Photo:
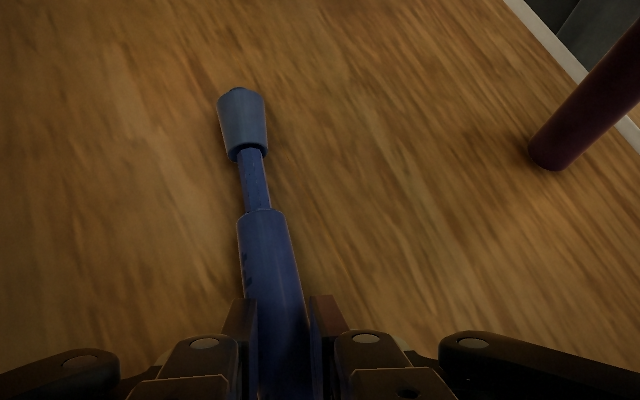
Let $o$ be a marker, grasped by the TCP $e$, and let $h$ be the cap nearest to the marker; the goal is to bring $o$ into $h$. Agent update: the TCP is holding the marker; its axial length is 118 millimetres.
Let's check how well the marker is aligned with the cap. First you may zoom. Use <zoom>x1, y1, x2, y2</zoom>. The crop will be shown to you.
<zoom>180, 110, 310, 240</zoom>
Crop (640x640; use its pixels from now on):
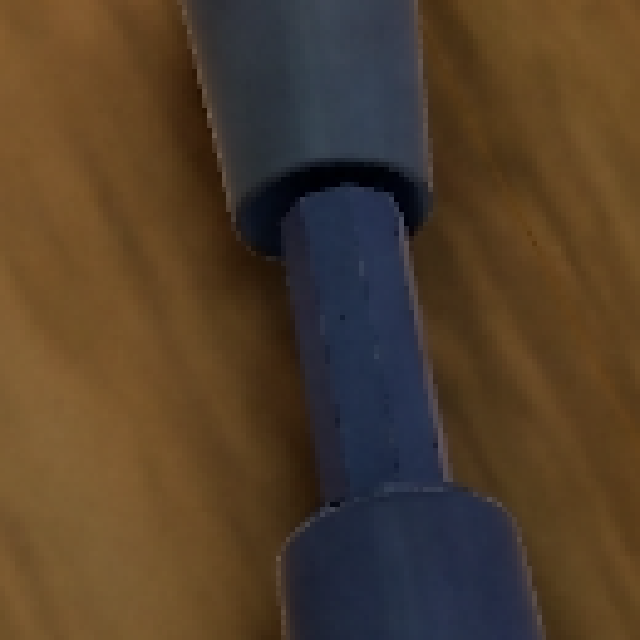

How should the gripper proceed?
It's lined up and straight, so guide it straight in.

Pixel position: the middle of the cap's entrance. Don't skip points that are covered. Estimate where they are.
(335, 215)

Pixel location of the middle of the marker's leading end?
(341, 220)

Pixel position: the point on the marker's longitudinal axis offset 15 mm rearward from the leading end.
(372, 397)

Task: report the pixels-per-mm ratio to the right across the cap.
13.6

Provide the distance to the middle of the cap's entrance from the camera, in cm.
16.2 cm

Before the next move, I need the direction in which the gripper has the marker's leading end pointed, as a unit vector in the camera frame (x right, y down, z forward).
[-0.21, -0.87, 0.44]

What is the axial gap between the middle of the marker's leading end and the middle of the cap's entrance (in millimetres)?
1.5 mm

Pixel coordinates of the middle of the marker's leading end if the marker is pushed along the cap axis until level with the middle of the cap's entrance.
(338, 203)

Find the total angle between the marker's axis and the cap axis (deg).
1°
